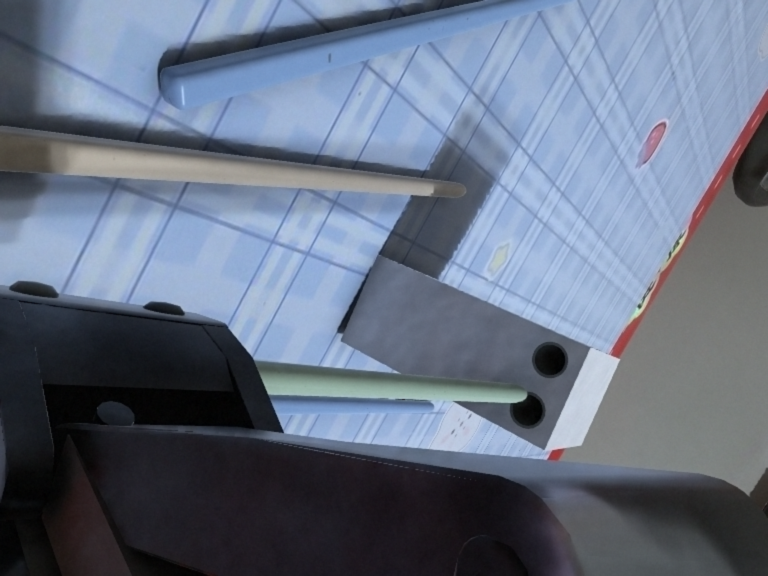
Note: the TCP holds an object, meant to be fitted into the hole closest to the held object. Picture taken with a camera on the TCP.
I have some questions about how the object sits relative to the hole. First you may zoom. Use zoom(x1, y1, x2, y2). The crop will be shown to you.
zoom(450, 330, 550, 430)
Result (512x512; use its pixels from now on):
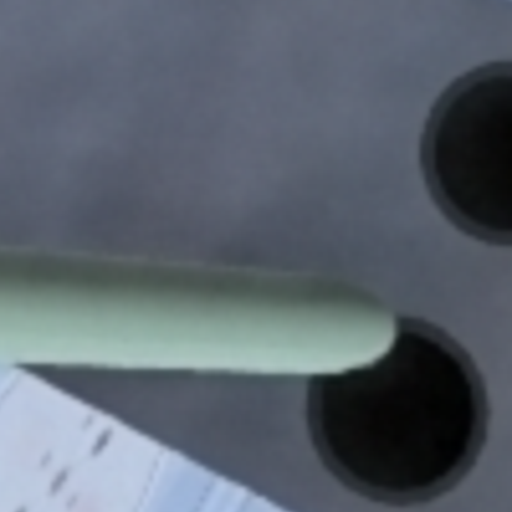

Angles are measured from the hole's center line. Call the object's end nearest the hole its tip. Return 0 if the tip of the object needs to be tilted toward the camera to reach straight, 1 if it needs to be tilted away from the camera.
1

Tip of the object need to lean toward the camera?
No

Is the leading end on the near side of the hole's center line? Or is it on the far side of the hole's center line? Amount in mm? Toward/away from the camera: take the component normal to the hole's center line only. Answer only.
0 mm

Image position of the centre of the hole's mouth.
(396, 410)

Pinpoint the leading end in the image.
(386, 328)

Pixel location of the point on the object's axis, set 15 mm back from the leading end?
(218, 317)

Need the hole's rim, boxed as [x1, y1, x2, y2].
[320, 330, 474, 490]

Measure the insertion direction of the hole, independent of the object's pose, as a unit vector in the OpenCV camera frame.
[0.48, 0.16, 0.86]

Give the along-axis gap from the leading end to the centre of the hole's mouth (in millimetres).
2

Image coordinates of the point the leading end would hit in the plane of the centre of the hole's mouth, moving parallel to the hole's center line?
(397, 329)
